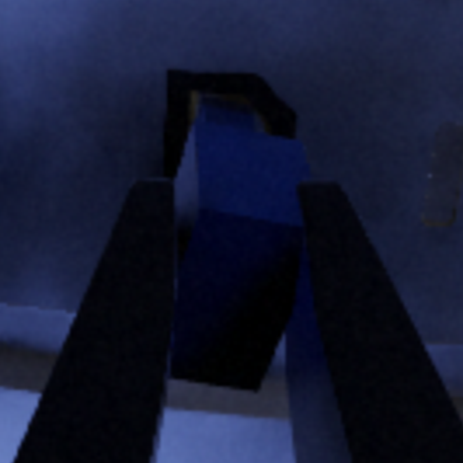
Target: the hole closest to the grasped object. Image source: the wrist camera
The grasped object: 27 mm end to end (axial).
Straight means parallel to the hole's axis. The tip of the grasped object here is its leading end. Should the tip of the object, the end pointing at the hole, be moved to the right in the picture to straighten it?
Yes
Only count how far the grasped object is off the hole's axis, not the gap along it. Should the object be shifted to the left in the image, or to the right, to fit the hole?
It should be shifted to the right.
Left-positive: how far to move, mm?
-1 mm
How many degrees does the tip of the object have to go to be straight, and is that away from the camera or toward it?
3°, away from the camera
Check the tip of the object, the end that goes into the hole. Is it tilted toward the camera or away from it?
Toward the camera
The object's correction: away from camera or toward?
Away from the camera.
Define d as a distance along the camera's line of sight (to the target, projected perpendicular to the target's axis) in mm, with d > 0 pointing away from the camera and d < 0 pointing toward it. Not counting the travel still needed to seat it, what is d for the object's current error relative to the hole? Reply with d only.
-2
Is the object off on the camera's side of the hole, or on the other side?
the camera's side
